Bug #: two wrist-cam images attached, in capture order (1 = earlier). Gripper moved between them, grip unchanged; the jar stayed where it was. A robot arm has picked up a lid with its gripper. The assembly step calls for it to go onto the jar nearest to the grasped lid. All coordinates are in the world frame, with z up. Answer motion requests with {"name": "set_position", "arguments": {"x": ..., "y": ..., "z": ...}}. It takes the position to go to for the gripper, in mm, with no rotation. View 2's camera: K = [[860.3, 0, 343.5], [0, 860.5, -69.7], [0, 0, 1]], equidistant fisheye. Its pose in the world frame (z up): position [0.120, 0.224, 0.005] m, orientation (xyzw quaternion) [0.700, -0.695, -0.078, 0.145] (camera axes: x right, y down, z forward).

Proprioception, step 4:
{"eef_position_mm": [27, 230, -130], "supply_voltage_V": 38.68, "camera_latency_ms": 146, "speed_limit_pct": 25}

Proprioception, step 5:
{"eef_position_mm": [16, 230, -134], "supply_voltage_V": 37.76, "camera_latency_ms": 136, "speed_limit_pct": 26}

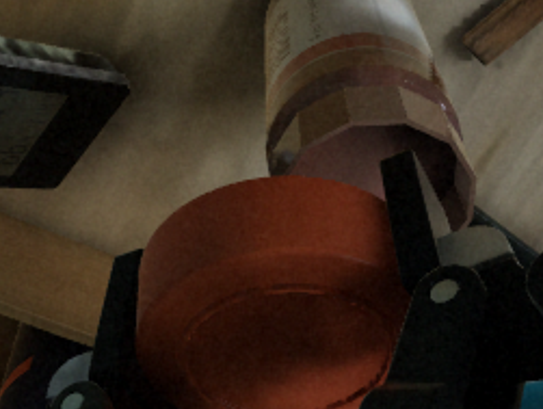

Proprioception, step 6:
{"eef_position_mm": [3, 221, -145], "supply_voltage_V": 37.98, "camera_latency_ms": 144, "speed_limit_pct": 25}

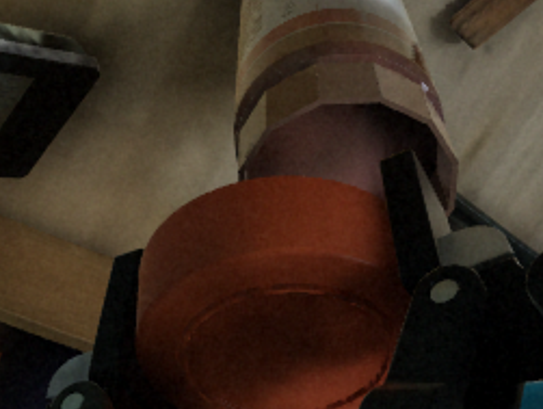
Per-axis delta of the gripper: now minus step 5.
[-13, -9, -11]
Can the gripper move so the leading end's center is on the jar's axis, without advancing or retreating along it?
{"name": "set_position", "arguments": {"x": 6, "y": 205, "z": -145}}
